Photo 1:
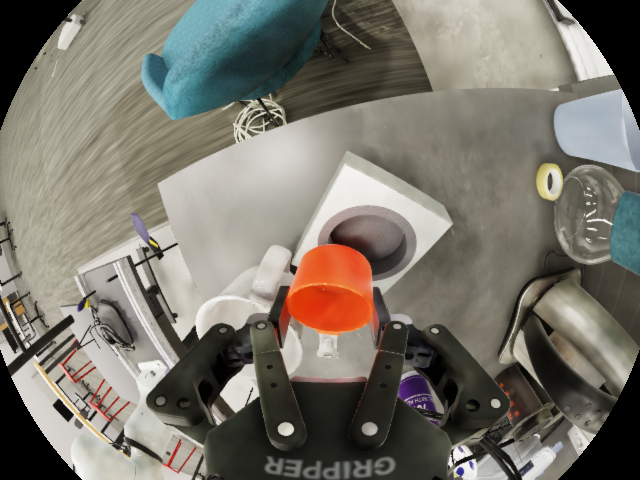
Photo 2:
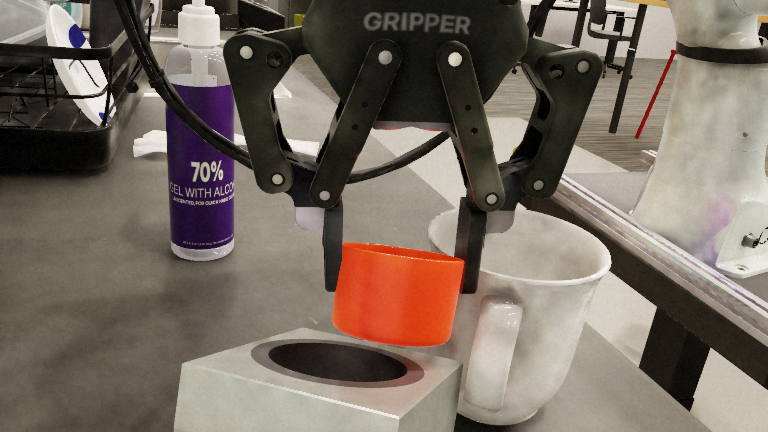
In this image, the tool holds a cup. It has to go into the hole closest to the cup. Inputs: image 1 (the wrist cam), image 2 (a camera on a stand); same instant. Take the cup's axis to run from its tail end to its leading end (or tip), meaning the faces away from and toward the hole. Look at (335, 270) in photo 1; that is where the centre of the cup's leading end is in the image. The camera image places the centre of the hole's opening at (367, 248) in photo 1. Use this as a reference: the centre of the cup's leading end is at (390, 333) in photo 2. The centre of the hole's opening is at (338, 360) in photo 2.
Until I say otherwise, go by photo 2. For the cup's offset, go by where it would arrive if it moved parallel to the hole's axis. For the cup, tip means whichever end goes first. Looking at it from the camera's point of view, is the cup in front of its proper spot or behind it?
behind
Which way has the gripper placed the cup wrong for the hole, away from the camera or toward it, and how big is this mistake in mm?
Away from the camera, 15 mm.
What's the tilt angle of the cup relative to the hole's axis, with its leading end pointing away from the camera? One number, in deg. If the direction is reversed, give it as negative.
0
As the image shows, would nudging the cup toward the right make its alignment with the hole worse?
Yes
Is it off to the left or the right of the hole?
right
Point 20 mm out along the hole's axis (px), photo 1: (367, 269)
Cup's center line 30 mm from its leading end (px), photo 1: (330, 304)
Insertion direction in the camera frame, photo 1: [0.15, -0.63, 0.76]
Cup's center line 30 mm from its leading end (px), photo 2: (400, 263)
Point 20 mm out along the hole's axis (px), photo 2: (345, 311)
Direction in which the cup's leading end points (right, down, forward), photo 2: [-0.14, 0.99, 0.02]
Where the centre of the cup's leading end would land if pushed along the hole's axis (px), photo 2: (386, 358)
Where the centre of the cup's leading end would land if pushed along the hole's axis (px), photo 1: (336, 259)
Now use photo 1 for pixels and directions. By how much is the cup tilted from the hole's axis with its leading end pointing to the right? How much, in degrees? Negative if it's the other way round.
0
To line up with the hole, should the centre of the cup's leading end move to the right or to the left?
Right
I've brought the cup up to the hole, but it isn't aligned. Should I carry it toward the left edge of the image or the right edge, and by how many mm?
The right edge, 21 mm
